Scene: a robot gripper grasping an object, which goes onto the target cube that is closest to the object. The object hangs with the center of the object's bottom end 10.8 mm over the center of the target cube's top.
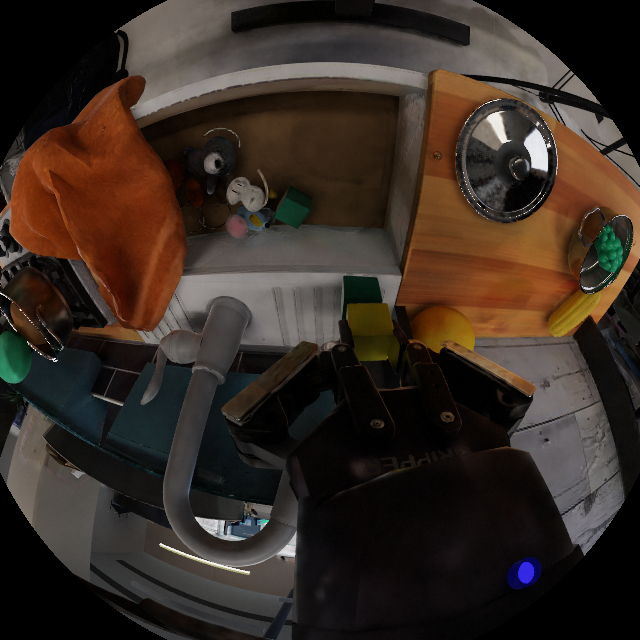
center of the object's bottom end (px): (365, 317)
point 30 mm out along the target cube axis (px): (364, 343)
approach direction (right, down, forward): [0.04, -0.74, 0.67]
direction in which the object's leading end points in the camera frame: [0.01, -0.74, 0.67]
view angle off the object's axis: 48 degrees
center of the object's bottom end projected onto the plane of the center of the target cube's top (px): (364, 306)

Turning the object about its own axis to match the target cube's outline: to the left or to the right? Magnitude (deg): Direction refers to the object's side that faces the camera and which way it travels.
3 degrees right

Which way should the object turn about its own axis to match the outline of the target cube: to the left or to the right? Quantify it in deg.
3 degrees right

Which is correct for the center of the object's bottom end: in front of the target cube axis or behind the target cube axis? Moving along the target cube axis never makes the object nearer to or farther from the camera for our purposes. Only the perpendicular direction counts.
in front

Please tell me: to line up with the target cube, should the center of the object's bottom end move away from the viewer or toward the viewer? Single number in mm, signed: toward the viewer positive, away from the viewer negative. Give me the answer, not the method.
-6.5

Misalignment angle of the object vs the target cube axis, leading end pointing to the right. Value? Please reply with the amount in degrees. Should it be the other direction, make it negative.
-2

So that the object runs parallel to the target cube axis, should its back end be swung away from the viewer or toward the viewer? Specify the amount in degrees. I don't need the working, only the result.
0 degrees

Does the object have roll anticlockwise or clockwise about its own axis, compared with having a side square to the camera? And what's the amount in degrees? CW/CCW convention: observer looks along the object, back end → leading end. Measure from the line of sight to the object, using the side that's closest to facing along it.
12 degrees clockwise
